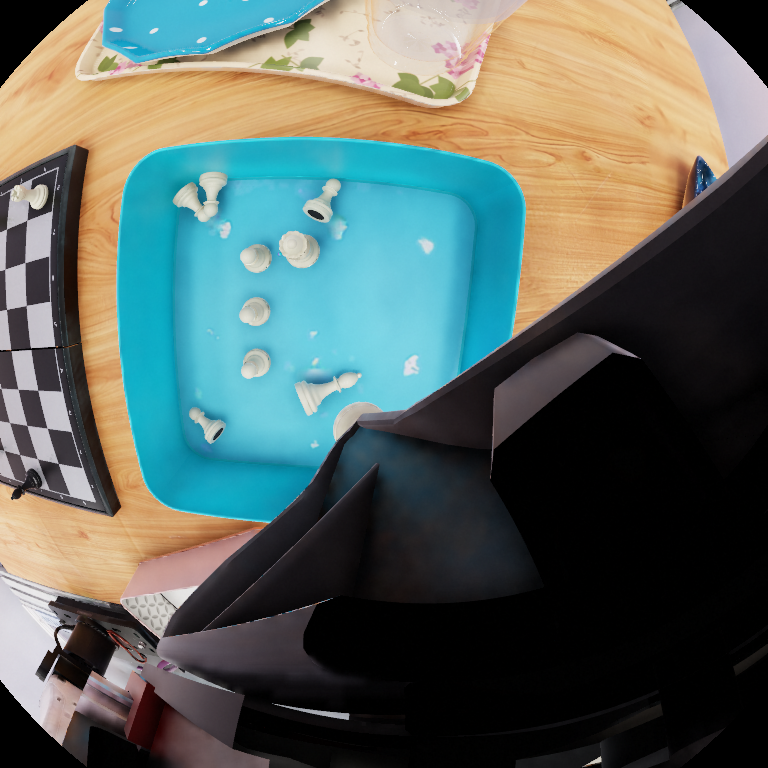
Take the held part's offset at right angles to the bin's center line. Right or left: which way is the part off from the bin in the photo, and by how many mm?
Right, 26.2 mm

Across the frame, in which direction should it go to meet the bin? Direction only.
left

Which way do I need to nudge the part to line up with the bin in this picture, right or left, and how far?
Left, 26.2 mm

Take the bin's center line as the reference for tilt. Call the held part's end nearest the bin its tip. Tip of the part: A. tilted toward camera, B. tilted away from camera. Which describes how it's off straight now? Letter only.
B

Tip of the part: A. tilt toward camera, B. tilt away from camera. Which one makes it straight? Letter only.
A

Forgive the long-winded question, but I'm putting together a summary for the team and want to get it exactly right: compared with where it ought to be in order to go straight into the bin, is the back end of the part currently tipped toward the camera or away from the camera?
Toward

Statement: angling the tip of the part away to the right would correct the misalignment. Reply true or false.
true

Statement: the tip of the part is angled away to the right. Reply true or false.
false

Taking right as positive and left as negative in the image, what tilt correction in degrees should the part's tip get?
8°

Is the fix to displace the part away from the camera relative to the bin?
No
